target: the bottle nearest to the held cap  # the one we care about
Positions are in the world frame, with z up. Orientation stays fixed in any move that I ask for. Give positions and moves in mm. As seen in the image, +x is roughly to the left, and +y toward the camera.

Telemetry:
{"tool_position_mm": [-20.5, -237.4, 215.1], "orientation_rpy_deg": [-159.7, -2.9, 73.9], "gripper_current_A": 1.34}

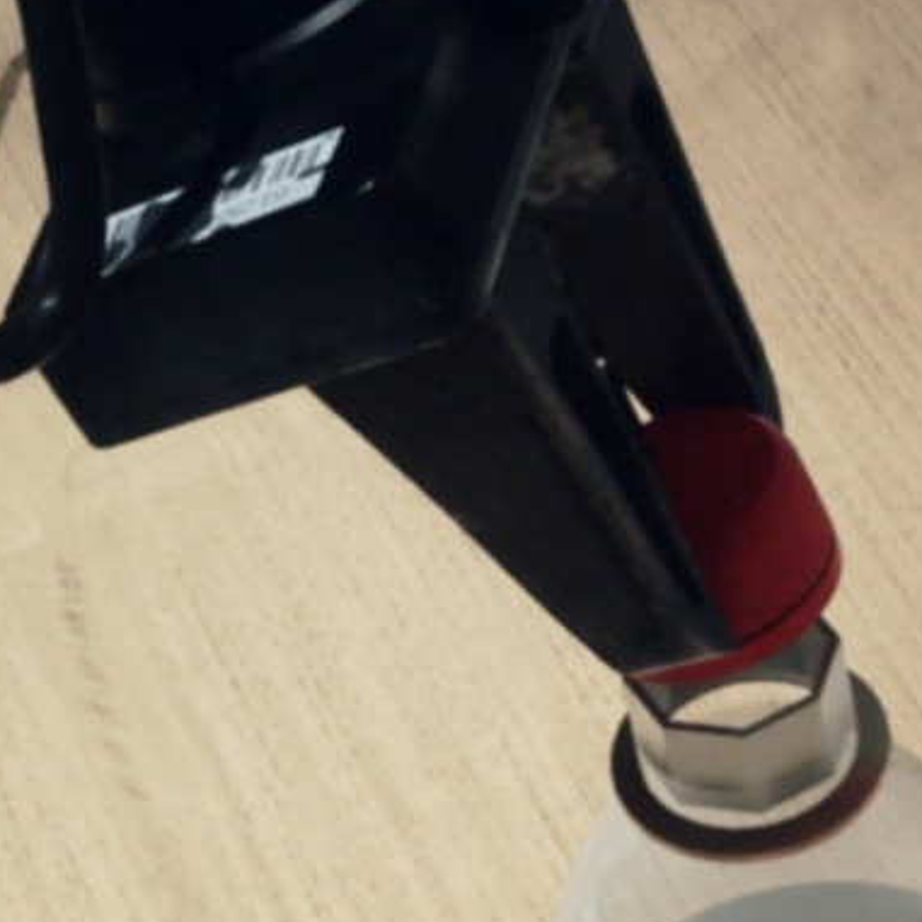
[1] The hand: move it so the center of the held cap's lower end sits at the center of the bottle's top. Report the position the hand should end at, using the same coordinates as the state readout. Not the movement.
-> [-20.8, -231.5, 210.0]
